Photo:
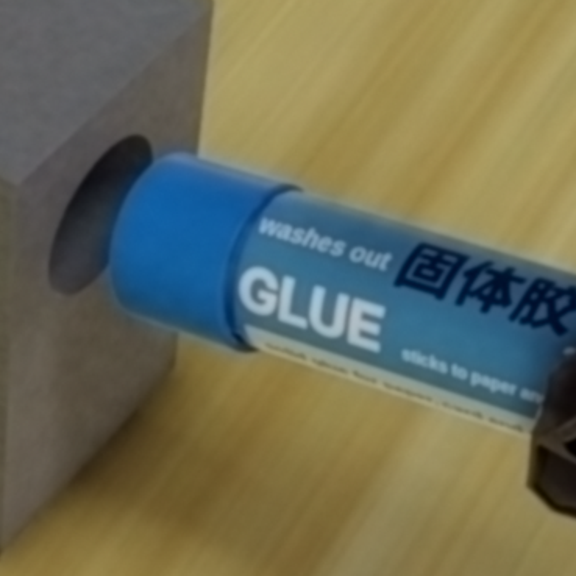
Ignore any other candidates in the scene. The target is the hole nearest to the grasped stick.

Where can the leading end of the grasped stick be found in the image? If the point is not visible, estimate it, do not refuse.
(159, 234)
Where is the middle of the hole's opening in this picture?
(101, 215)
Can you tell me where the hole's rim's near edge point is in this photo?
(70, 199)
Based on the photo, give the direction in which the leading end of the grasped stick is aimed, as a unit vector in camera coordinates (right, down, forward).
[-0.85, -0.24, 0.46]
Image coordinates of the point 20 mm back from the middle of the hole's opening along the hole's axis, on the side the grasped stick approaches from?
(208, 271)
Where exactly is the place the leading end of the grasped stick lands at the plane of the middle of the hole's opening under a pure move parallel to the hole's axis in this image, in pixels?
(94, 200)
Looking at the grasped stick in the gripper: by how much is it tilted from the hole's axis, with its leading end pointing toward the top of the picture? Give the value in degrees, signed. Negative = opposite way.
-8
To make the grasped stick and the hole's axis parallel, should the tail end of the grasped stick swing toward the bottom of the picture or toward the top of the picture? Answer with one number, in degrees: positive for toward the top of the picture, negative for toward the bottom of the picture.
-8
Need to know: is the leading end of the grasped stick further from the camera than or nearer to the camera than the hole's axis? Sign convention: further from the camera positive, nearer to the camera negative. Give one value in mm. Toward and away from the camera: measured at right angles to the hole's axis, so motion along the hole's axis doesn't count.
-5.5
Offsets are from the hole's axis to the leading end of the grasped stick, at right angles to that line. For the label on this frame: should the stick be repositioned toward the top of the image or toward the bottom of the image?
Bottom
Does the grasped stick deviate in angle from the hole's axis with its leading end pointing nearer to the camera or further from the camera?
Further
